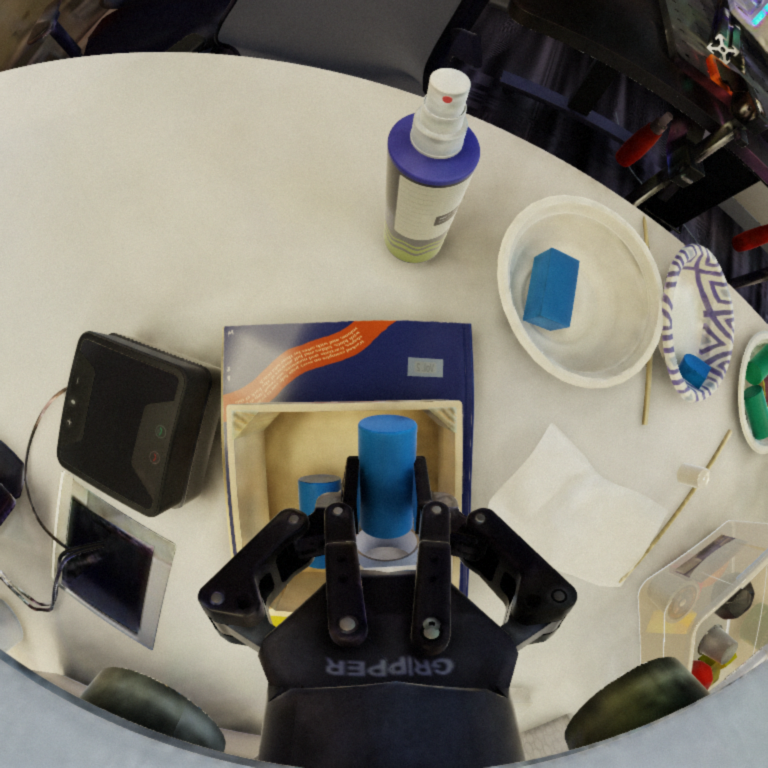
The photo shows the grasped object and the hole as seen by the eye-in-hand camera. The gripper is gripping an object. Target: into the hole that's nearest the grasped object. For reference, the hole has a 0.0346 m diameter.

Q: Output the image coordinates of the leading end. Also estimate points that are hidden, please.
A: (386, 524)
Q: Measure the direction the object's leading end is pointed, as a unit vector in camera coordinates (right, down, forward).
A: [-0.01, 0.97, 0.22]
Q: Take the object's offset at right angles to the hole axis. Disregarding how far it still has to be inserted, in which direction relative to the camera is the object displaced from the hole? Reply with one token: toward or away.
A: away
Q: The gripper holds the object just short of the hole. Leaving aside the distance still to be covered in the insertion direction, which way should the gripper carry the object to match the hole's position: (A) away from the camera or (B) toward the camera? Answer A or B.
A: B
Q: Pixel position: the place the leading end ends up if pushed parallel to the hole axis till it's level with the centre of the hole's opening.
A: (386, 536)
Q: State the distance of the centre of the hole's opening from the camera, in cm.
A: 21.9 cm
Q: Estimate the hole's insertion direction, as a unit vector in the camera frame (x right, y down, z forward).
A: [0.00, 0.97, 0.23]
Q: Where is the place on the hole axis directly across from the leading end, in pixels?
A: (385, 528)
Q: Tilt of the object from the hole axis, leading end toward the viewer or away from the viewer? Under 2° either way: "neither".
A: neither
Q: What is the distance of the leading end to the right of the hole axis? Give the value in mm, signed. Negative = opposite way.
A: 0
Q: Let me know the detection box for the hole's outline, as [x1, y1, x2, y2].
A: [354, 523, 416, 559]
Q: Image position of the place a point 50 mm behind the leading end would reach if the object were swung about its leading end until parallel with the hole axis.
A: (386, 441)
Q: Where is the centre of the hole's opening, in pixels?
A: (385, 540)
